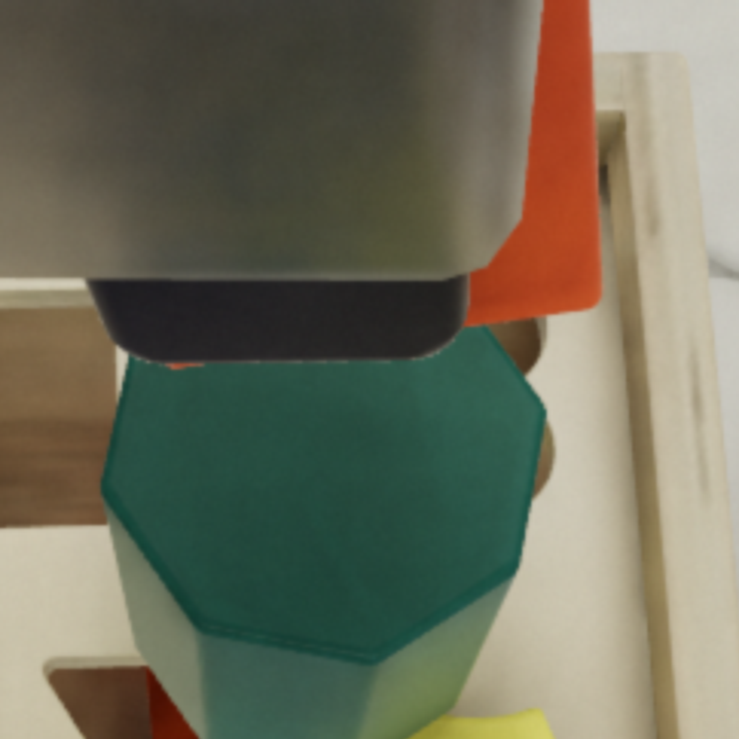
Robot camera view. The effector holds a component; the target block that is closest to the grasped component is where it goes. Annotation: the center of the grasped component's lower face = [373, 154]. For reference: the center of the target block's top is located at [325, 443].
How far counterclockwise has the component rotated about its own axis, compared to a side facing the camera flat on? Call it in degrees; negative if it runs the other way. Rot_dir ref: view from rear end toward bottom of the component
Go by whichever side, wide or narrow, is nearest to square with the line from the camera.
-12
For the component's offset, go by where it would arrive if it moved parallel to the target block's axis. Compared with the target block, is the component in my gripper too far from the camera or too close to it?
It's too far from the camera.
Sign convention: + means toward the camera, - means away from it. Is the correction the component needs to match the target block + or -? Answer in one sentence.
The correction is +.
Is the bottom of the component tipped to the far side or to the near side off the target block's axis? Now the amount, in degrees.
1 degree to the near side
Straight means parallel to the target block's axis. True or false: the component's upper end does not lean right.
true
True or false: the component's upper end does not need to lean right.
false
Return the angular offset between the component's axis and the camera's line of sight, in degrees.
40
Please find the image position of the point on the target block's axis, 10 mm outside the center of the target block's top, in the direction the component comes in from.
[327, 383]
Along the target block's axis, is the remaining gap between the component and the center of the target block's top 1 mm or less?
no
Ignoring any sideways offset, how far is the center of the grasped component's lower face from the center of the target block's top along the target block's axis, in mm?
29.1 mm
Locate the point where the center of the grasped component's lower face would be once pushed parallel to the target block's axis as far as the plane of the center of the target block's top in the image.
[356, 382]
